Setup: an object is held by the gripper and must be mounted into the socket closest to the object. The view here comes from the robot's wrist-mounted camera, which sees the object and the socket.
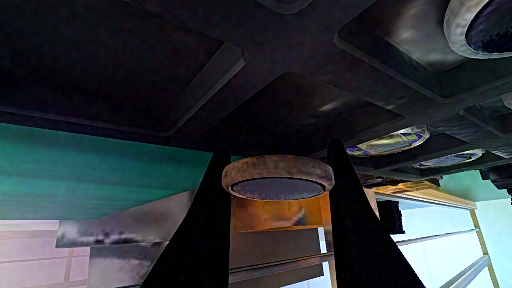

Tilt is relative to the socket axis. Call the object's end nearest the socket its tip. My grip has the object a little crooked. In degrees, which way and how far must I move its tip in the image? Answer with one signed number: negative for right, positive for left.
4°
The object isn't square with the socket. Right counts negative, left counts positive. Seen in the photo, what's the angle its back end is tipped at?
4°
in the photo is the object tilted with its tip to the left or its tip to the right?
right
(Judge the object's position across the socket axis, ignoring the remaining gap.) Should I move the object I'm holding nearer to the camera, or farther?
I should move it nearer.
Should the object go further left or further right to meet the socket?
right
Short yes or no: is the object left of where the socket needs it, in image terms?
Yes
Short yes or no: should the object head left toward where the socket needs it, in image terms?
No
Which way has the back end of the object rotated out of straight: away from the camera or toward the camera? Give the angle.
Toward the camera, 5°
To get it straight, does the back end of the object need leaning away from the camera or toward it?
Away from the camera
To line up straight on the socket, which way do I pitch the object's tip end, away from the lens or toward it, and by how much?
Toward the lens, 5°
